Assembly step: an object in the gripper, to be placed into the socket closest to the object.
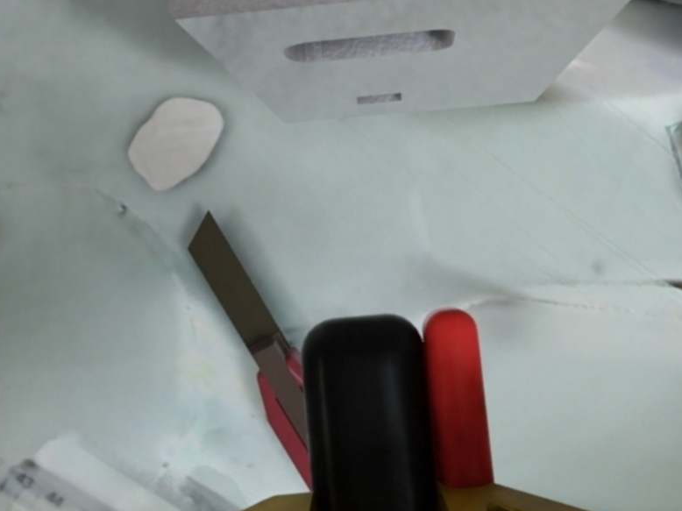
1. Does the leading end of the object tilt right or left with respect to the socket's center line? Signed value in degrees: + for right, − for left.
-1
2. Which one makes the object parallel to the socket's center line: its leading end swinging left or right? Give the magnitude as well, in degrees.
1° right
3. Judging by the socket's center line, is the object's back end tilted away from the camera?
No
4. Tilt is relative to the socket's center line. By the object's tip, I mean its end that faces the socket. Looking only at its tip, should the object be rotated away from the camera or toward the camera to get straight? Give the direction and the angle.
Toward the camera, 2°
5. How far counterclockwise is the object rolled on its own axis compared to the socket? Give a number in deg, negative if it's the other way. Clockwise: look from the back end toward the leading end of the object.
-2
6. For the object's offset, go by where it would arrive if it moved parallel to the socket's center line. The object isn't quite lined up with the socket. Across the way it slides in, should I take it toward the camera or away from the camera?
away
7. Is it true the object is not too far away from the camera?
Yes
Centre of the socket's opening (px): (368, 47)
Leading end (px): (388, 313)
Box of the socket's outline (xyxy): [283, 29, 455, 62]
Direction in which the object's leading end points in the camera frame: [-0.09, -0.99, 0.12]
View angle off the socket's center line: 76°
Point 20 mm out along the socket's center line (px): (381, 211)
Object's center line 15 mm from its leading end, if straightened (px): (398, 447)
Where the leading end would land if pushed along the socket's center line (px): (366, 41)
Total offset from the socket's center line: 3.1 mm
